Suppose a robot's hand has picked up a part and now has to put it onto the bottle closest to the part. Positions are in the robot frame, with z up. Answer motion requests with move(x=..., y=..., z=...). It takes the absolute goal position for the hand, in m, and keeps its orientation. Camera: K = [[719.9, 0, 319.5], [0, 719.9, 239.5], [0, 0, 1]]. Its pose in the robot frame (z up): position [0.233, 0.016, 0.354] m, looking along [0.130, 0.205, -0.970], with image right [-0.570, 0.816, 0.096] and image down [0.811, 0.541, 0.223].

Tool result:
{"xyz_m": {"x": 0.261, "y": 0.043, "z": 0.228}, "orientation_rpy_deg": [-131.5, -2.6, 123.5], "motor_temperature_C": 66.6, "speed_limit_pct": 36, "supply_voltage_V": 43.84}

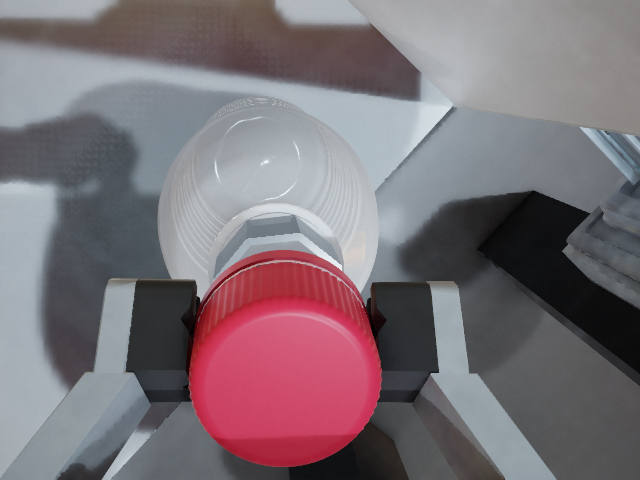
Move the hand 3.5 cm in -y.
move(x=0.261, y=0.008, z=0.228)
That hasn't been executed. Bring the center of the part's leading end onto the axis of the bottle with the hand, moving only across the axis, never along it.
move(x=0.257, y=0.040, z=0.228)
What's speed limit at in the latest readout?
36%
